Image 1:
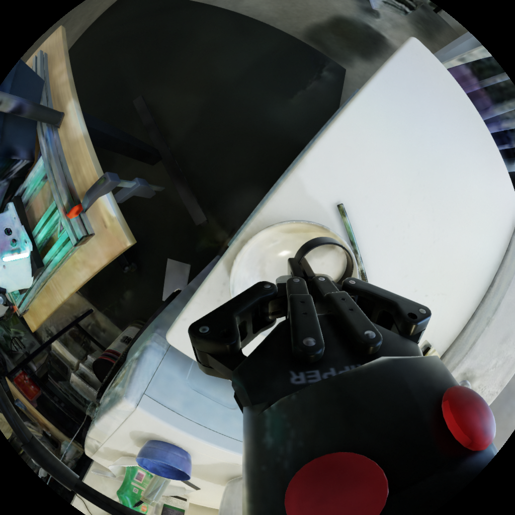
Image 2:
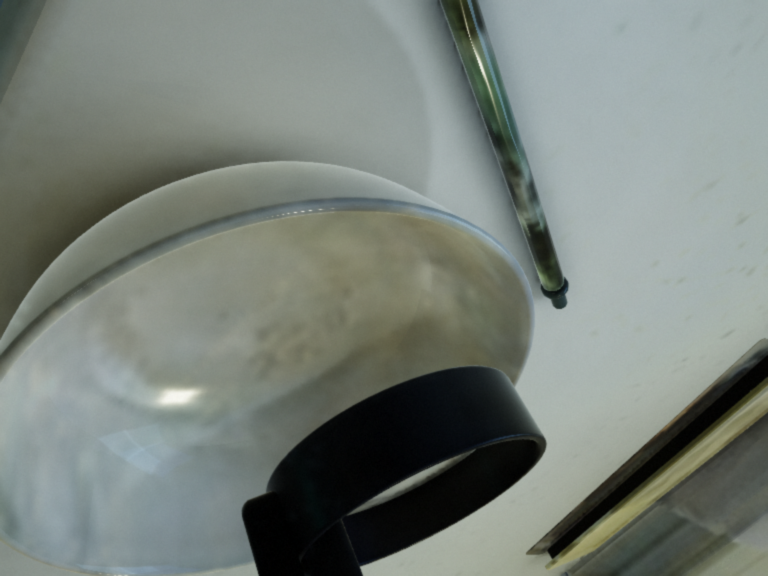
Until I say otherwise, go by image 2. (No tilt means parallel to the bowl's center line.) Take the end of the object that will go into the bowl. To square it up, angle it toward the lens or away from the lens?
Away from the lens
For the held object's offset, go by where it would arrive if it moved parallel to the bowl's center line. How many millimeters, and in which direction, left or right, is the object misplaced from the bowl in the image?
19.7 mm, right
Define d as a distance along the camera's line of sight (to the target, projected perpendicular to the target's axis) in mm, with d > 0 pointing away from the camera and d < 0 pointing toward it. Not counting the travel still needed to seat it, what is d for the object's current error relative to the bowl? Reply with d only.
-32.1
